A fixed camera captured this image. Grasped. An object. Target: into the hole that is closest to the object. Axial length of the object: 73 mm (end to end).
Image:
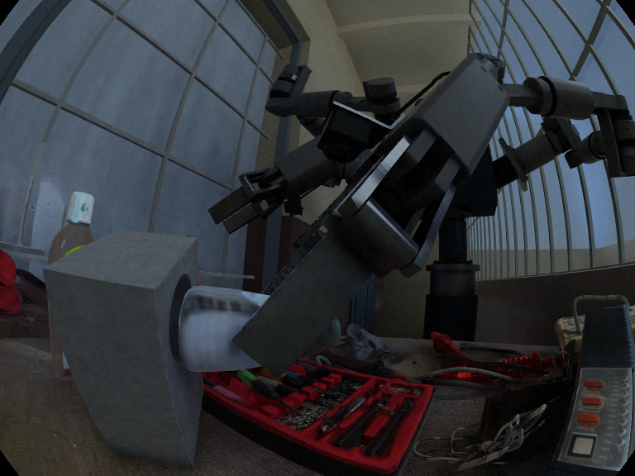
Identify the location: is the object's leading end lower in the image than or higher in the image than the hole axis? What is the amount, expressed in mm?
Lower, 4.3 mm
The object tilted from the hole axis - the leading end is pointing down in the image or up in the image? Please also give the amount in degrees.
Down, 0.8°
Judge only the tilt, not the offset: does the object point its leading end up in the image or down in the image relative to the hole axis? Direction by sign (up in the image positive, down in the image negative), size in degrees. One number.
-0.8
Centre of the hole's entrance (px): (182, 317)
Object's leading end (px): (188, 327)
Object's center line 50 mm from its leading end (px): (292, 333)
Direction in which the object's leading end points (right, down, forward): [-0.96, -0.08, -0.25]
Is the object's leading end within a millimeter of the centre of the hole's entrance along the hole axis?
No
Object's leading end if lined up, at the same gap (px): (188, 318)
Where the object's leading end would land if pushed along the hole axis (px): (182, 326)
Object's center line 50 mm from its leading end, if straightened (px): (292, 334)
